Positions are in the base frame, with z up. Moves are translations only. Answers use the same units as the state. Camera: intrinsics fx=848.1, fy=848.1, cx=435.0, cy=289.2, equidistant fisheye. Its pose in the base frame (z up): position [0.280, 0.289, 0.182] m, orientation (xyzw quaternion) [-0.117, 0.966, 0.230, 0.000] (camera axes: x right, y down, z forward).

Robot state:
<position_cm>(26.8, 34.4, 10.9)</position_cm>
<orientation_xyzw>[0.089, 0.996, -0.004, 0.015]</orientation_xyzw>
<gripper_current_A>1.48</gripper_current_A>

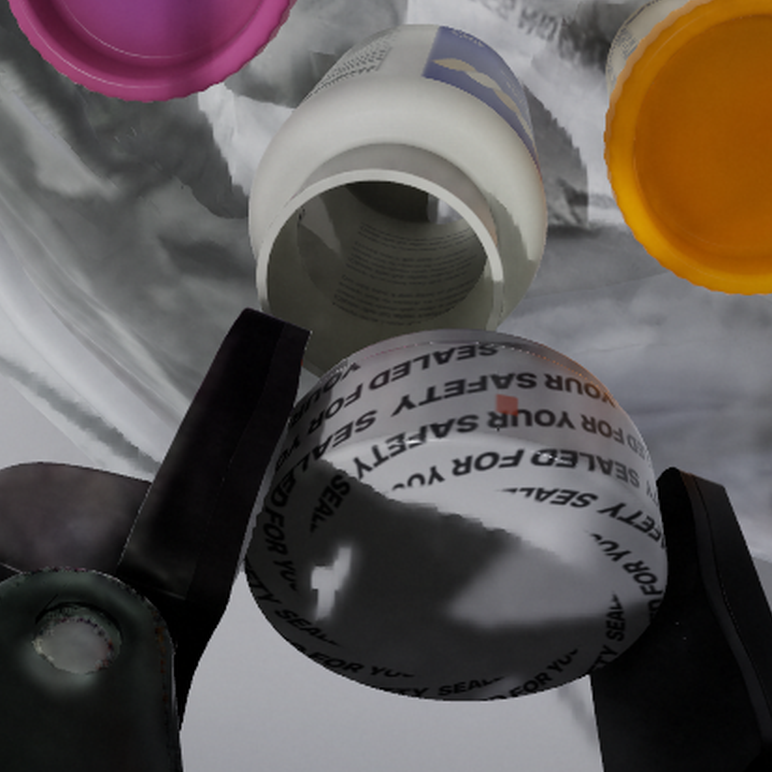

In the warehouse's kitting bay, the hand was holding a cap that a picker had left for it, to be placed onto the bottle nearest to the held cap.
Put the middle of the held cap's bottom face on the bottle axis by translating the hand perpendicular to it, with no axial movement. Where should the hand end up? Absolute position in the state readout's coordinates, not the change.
(28.1, 33.9, 10.9)

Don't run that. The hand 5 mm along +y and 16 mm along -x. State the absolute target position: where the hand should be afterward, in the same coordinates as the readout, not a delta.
(25.2, 34.9, 10.9)
